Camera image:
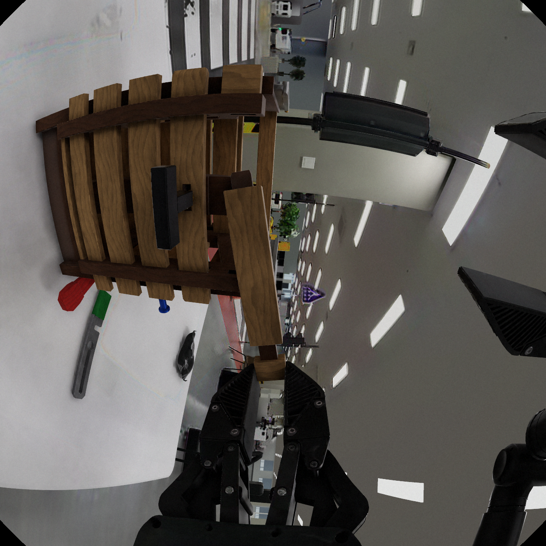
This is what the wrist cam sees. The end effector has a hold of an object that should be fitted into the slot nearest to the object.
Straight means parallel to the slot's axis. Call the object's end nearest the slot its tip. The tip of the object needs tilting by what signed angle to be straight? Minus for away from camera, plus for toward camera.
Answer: +15°

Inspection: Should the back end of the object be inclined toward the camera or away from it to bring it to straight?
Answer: The back end should be inclined 15° away from the camera.

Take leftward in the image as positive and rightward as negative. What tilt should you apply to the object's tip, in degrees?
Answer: -9°
